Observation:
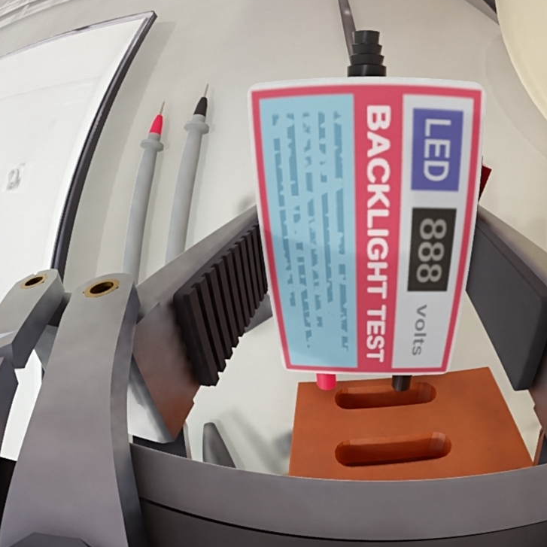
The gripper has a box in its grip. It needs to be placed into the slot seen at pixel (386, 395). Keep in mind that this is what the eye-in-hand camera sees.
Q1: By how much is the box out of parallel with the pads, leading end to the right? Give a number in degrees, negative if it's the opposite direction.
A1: -0.1

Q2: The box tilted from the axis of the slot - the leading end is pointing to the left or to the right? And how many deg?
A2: left, 1.3°

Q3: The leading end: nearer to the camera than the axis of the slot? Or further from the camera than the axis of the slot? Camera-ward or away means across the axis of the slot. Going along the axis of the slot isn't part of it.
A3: further

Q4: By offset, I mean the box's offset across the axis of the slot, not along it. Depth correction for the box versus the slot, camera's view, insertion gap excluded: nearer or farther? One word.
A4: nearer

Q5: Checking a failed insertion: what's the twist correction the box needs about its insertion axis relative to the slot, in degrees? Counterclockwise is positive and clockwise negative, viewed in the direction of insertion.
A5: 5.3°

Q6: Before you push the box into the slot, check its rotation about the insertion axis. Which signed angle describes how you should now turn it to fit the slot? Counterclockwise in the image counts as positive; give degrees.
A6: +5.3°

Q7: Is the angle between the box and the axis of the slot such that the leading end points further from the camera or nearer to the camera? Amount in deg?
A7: further, 0.7°

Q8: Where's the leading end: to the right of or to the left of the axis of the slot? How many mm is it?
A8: left, 9 mm

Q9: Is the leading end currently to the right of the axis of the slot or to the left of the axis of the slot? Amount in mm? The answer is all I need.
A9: left, 9 mm

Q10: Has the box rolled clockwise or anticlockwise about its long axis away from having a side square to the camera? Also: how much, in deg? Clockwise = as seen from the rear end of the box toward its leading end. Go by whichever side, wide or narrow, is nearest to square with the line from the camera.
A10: clockwise, 1.5°

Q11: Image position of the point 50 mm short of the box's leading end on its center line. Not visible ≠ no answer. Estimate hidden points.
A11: [364, 277]

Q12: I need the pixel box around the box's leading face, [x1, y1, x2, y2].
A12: [316, 375, 410, 391]

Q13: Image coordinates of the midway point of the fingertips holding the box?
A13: [367, 228]

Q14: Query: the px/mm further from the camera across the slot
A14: 1.8

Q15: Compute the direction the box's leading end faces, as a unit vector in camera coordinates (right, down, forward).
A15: [0.01, 0.90, 0.44]

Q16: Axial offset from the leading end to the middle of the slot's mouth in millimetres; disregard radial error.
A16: 5 mm

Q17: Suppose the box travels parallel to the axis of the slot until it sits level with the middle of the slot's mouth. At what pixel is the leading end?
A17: [364, 391]

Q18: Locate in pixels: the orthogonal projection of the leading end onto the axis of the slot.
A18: [386, 388]
